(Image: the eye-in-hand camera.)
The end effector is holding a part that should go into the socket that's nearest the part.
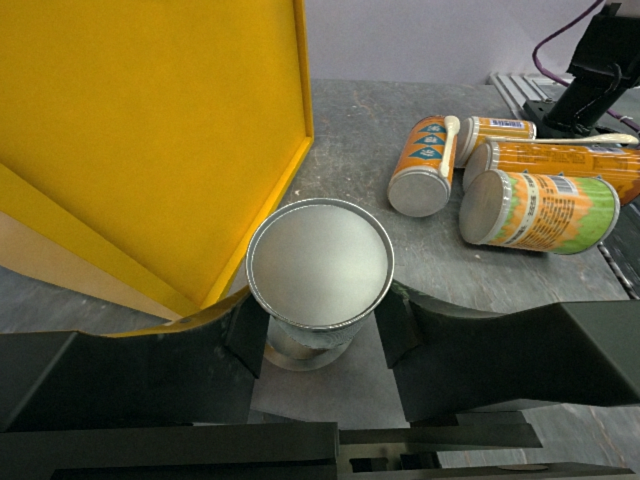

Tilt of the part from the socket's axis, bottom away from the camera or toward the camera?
Away
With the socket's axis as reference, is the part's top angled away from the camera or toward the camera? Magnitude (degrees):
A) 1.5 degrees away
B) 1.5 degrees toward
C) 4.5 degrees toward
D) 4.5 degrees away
C
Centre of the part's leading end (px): [321, 297]
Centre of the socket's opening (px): [303, 307]
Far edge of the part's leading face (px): [313, 257]
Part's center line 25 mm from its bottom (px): [320, 284]
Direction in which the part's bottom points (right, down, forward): [0.02, 0.55, 0.83]
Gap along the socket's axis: 19 mm
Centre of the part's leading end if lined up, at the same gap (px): [301, 297]
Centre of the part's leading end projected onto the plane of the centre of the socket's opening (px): [322, 307]
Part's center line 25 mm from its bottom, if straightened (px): [320, 281]
